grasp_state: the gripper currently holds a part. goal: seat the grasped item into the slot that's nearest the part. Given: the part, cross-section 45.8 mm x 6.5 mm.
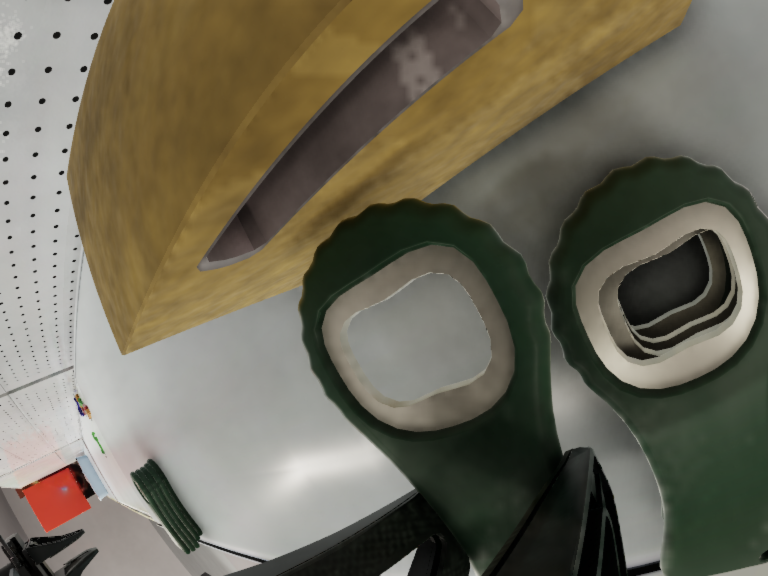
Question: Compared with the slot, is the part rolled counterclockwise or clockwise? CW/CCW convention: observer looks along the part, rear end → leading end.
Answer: Clockwise
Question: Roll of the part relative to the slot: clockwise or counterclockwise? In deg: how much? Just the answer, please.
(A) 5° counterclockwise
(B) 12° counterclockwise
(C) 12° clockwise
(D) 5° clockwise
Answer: D
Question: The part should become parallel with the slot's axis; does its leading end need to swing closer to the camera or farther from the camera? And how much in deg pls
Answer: Closer, 2°
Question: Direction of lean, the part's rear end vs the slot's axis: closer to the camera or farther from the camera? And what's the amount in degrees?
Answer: Closer, 2°
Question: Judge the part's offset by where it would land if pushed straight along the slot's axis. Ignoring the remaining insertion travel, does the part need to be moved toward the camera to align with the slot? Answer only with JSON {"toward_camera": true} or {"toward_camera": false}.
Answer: {"toward_camera": true}
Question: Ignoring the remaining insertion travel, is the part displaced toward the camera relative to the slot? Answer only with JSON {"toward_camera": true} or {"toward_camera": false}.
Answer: {"toward_camera": false}
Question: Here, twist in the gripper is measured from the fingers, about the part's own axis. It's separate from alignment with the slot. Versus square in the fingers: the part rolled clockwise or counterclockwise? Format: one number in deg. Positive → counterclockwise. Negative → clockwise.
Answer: -5
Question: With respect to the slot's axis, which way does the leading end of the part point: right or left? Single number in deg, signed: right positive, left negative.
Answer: 0
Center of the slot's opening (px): (323, 153)
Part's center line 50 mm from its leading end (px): (486, 464)
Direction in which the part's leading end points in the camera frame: [-0.51, -0.86, 0.07]
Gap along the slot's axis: 2.8 mm
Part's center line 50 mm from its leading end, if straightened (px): (482, 462)
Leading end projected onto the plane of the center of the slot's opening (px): (334, 208)
